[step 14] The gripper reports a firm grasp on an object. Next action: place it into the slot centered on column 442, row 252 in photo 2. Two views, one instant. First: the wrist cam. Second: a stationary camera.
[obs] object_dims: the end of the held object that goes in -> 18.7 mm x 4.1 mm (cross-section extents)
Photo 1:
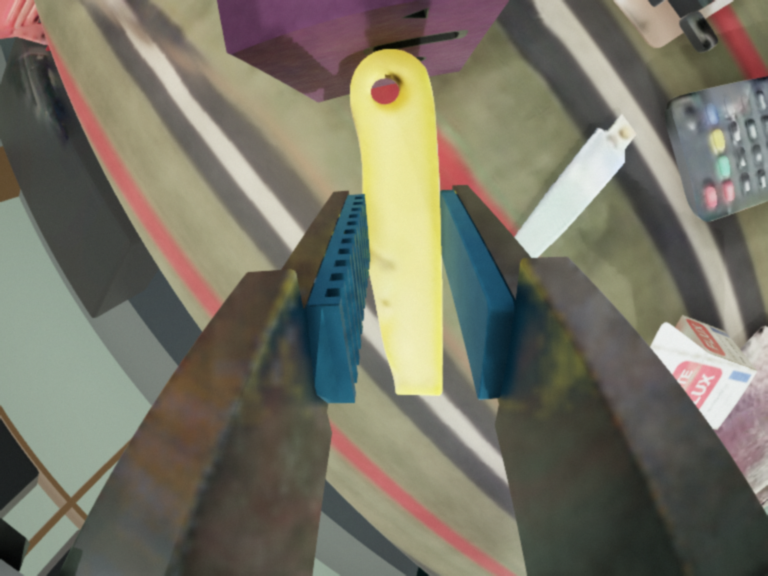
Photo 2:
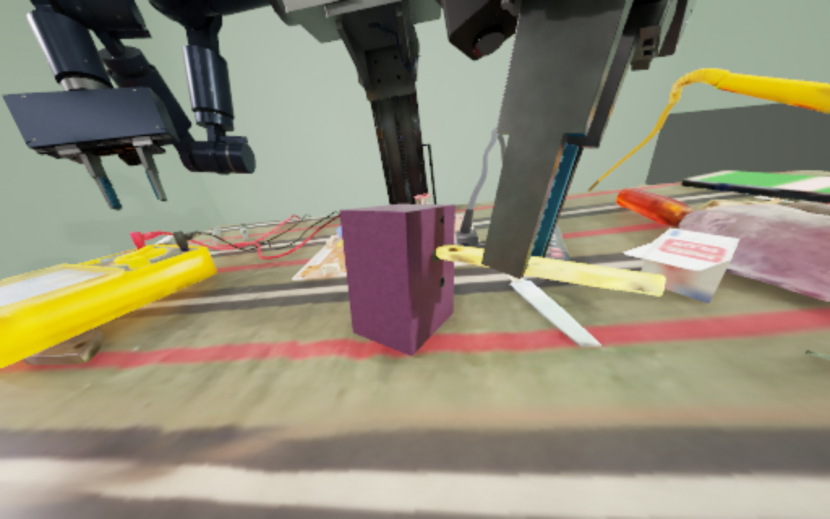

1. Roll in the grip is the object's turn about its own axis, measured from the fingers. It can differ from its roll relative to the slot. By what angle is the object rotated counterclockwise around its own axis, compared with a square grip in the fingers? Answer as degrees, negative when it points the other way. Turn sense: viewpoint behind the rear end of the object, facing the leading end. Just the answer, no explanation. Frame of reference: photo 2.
1

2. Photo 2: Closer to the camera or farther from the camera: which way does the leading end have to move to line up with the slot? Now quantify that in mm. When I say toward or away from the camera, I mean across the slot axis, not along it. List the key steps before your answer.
Photo 2: leading end at [439, 250], slot at [442, 252]
Photo 1: leading end at [387, 49], slot at [416, 41]
Let g be the gap along the axis, d the offset away from photo 2's camera, and s the offset downward in photo 2
s ≈ -1.0 mm
In photo 2 it looks -2.0 mm out along the axis: 0.9 g + 0.43 d = -2.0
In photo 1 it looks -6.8 mm across the axis (right is positive): 0.93 d - 0.37 s = -6.8
Solving: g = 1.5 mm, d = -7.7 mm
Final answer: 7.7 mm farther

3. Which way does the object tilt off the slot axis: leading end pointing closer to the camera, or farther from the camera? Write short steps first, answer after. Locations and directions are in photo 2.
If it were straight, the object would be seen about 64° from end-on
It's seen about 57° from end-on
Its rear end leans 64 - 57 = 7° closer to the camera, so its leading end points farther from the camera
Final answer: farther

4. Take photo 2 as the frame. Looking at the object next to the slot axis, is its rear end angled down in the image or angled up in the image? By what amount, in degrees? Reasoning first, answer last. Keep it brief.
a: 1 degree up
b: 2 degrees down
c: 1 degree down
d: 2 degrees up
Leading end at [439, 250]
50 mm back along its center line: [536, 265]
If it were straight, that would be at [539, 262]
The difference has a component of 4.2 px down in the image
At about 2.3 px/mm, that's 4.2 / 2.3 = 1.8 mm
Its rear end leans asin(1.8 / 50) = 2° that way, so its leading end points up in the image
Final answer: b
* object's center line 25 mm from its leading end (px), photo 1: [397, 154]
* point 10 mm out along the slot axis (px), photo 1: [425, 80]
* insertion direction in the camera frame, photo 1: [-0.22, -0.92, -0.32]
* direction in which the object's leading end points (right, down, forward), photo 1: [-0.10, -0.94, -0.33]
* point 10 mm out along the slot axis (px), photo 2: [458, 254]
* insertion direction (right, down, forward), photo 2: [-0.84, -0.13, 0.52]
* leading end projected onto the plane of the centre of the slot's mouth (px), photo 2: [436, 249]
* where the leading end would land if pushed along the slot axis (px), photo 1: [385, 44]

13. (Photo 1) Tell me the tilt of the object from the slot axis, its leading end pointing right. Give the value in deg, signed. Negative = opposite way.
8
